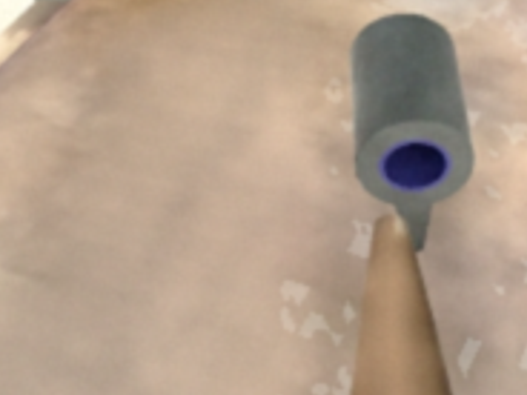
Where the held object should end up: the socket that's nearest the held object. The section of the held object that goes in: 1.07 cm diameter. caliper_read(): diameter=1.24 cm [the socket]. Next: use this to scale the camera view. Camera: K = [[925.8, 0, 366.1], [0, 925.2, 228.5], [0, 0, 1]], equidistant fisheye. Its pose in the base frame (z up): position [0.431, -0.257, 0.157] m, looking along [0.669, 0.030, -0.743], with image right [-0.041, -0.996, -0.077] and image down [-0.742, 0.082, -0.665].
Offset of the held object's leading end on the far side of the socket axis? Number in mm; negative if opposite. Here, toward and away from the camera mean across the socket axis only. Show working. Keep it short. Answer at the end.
Leading end at (390, 221), socket at (415, 165)
Gap along the axis ≈ 17.2 mm
Pushed straight in, it lands at (385, 157)
Its miss has a component of 11.4 px closer to the camera
Scale that way ≈ 3.62 px/mm
Offset = 11.4 / 3.62 = 3.1 mm
=> -3.1

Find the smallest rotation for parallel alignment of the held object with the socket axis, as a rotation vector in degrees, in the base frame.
[0, -2, 1]

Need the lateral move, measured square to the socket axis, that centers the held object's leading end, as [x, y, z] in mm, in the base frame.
[0.0, -5.8, -3.0]

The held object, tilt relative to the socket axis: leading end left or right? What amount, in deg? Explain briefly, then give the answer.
Leading end at (390, 221)
30 mm back along its center line: (398, 353)
If it were straight, that would be at (400, 356)
The difference has a component of 2.1 px left
At about 6.13 px/mm, that's 2.1 / 6.13 = 0.3 mm
Its tail end leans asin(0.3 / 30) = 1° that way, so its leading end points right
=> 1° right

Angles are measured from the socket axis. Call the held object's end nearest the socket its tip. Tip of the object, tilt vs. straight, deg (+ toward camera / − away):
-2°

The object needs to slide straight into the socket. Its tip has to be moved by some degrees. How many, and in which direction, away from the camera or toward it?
2 degrees, toward the camera.
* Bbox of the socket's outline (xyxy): [384, 143, 445, 187]
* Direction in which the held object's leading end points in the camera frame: [-0.03, -0.72, 0.69]
